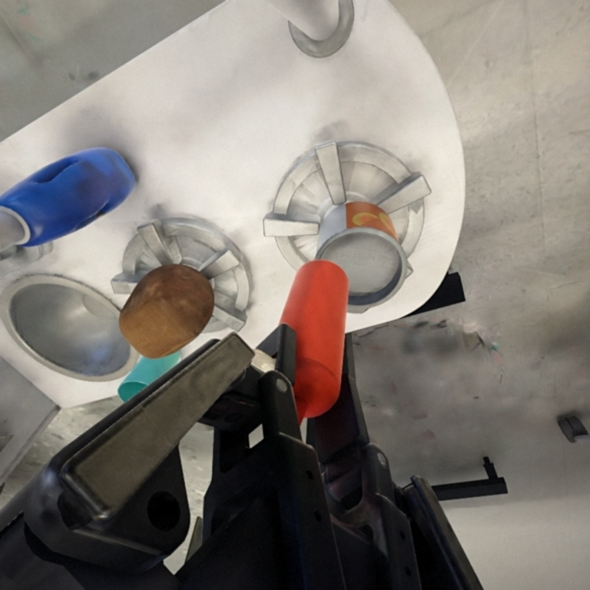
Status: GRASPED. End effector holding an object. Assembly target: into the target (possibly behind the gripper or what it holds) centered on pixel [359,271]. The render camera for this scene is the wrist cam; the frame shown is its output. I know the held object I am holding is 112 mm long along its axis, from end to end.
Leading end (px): [321, 282]
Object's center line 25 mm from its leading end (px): [316, 306]
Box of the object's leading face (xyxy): [294, 258, 348, 304]
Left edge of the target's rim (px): [317, 273]
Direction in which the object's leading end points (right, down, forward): [0.18, -0.56, 0.81]
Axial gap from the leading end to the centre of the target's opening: 31.1 mm
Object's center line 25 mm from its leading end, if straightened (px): [320, 305]
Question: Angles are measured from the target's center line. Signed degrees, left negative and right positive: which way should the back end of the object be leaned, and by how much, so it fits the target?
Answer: +5°
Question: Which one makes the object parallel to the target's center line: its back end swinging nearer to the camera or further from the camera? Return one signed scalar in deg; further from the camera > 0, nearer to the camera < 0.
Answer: -1
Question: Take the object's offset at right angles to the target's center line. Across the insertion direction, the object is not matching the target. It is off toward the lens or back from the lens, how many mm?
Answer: Toward the lens, 11.1 mm.
